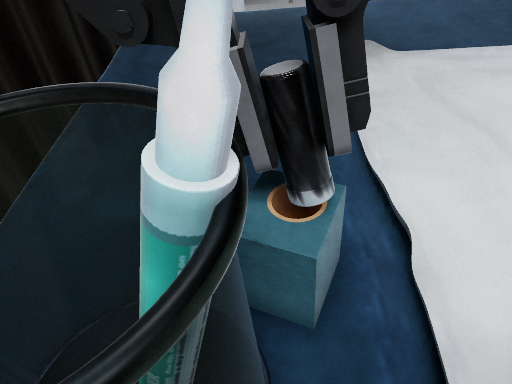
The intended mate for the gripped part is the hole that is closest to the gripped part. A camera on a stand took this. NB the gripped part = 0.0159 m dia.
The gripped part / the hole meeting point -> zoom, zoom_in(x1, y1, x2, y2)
zoom_in(190, 20, 450, 280)
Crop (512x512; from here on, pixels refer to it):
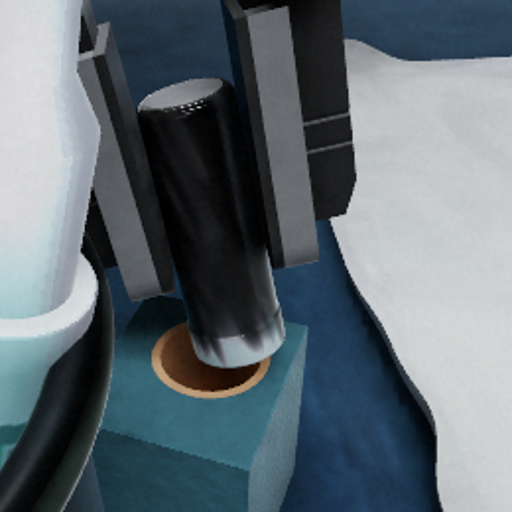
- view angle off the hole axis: 47°

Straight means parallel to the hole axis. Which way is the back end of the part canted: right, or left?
It's canted left.
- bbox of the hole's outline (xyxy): [160, 323, 261, 391]
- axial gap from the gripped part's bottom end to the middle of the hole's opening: 5 mm
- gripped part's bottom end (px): (239, 341)

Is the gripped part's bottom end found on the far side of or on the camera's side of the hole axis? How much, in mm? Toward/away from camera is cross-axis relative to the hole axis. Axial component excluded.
1 mm to the camera's side

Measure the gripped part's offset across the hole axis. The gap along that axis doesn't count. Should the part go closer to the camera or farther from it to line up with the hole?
Farther

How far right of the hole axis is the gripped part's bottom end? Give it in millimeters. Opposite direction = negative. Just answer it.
5

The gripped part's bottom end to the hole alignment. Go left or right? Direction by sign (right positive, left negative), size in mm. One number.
-5
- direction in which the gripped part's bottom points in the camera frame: [0.26, 0.82, 0.51]

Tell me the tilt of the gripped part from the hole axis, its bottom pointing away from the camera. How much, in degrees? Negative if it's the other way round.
-8
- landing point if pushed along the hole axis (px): (238, 361)
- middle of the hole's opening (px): (210, 355)
